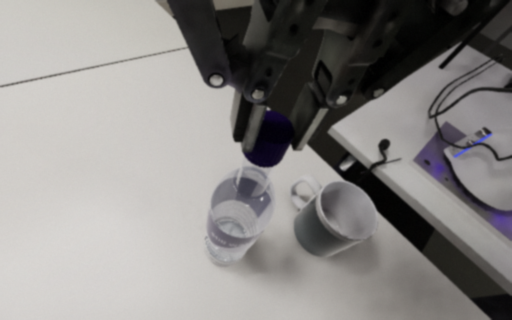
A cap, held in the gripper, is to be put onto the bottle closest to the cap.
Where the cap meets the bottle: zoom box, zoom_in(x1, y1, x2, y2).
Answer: zoom_in(190, 110, 310, 230)
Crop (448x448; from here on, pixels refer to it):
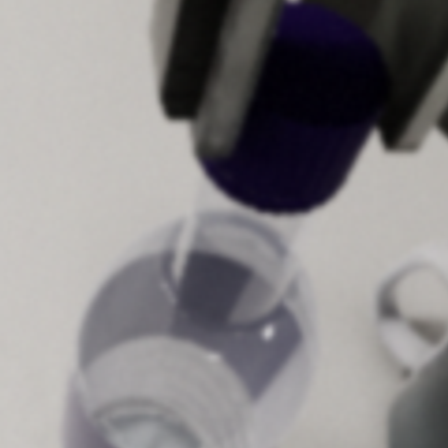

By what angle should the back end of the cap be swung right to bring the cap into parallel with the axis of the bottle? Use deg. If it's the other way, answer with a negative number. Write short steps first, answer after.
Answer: Leading end at x=270, y=151
20 mm back along its center line: x=300, y=79
If it were straight, that would be at x=299, y=80
The difference has a component of 0.1 px right
At about 5.9 px/mm, that's 0.1 / 5.9 = 0.0 mm
Its back end leans asin(0.0 / 20) = 0° that way
=> 0

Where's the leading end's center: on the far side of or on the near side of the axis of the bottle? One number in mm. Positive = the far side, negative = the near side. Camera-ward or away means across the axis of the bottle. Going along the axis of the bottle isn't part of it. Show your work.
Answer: Leading end at x=270, y=151, bottle at x=231, y=267
Gap along the axis ≈ 34.4 mm
Pushed straight on, it lands at x=232, y=244
Its miss has a component of 21.5 px to the far side
Scale that way ≈ 3.87 px/mm
Offset = 21.5 / 3.87 = 5.6 mm
=> 5.6

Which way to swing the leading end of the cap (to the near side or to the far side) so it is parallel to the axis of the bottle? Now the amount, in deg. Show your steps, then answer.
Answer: If it were straight, the cap would be seen about 40° from end-on
It's seen about 41° from end-on
Its back end leans 41 - 40 = 1° to the far side, so its leading end points to the near side
=> far side, 1°
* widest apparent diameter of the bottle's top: 143 px
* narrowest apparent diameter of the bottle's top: 121 px
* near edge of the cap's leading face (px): x=245, y=210
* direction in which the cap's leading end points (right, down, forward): [-0.23, 0.58, 0.79]
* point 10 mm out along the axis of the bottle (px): x=241, y=243
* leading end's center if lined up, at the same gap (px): x=270, y=176
